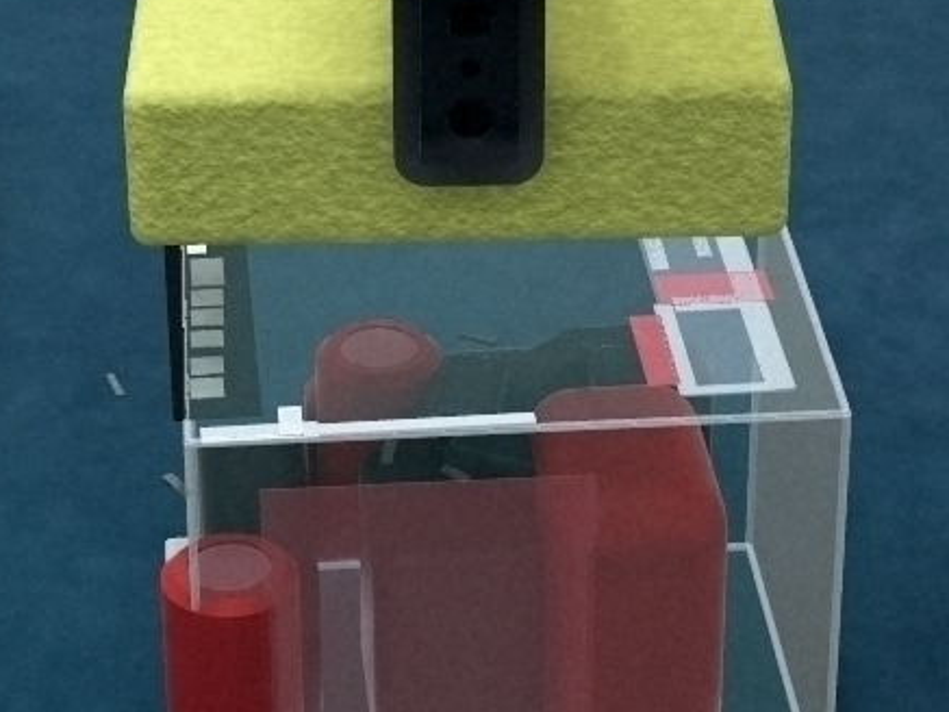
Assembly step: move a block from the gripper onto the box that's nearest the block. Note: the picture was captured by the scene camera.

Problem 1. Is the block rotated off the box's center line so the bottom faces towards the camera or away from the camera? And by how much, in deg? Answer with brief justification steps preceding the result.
If it were straight, the block would be seen about 63° from end-on
It's seen about 62° from end-on
Its top leans 63 - 62 = 1° towards the camera, so its bottom points away from the camera
Final answer: 1° away
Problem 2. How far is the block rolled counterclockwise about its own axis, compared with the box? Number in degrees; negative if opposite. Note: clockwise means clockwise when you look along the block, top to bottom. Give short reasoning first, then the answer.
Across its bottom, its midline runs from (146,141) to (763,131)
Matched to the box, that would run from (146,150) to (760,122)
So it's rolled about 4° clockwise
Final answer: -4
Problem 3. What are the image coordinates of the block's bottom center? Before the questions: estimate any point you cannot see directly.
(454,136)
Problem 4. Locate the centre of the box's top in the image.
(488,294)
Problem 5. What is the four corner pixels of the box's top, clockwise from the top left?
(162,191), (769,165), (855,411), (167,443)
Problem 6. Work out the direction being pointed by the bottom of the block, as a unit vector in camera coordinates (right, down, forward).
[0.02, 0.88, 0.48]
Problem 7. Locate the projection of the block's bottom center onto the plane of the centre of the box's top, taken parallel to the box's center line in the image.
(455,297)
